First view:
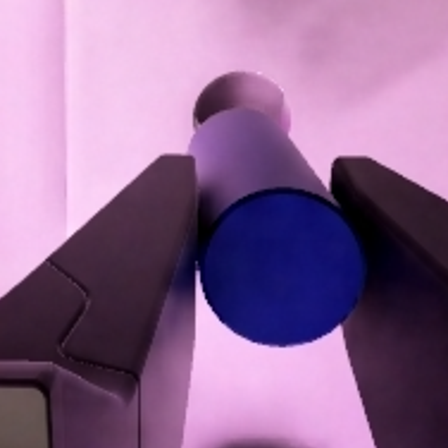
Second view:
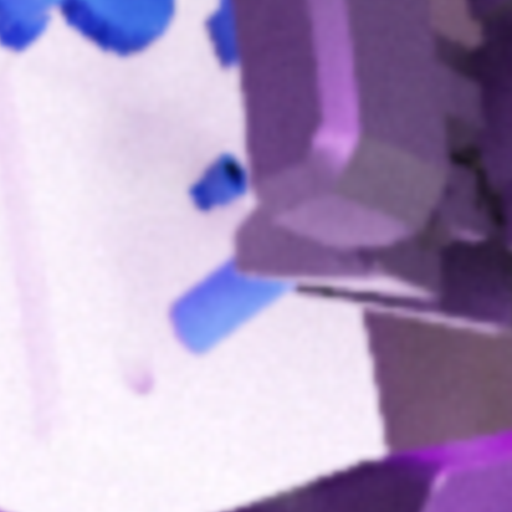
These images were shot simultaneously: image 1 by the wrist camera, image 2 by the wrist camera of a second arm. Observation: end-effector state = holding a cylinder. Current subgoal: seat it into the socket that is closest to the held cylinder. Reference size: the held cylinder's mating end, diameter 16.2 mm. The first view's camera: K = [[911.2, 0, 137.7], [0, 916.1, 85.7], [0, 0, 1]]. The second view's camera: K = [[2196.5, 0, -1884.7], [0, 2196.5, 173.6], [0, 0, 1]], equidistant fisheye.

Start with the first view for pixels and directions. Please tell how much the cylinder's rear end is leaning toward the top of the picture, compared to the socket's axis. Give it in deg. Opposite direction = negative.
3

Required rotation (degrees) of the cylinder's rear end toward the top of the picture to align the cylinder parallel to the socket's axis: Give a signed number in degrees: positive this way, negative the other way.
-3

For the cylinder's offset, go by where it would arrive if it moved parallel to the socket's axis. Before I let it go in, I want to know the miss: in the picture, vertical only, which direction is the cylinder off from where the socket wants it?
Down

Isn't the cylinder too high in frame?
No
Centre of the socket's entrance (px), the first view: [242, 118]
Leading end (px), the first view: [239, 160]
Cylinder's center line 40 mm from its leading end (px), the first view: [267, 243]
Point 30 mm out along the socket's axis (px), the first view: [254, 168]
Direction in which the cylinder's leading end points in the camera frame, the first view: [0.04, -0.14, 0.99]
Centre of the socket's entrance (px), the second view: [134, 363]
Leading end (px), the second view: [188, 328]
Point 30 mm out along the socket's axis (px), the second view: [210, 312]
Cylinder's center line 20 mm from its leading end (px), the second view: [240, 289]
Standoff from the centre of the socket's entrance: 22.5 mm
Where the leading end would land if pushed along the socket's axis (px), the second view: [131, 366]
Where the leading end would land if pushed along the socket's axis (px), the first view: [232, 125]
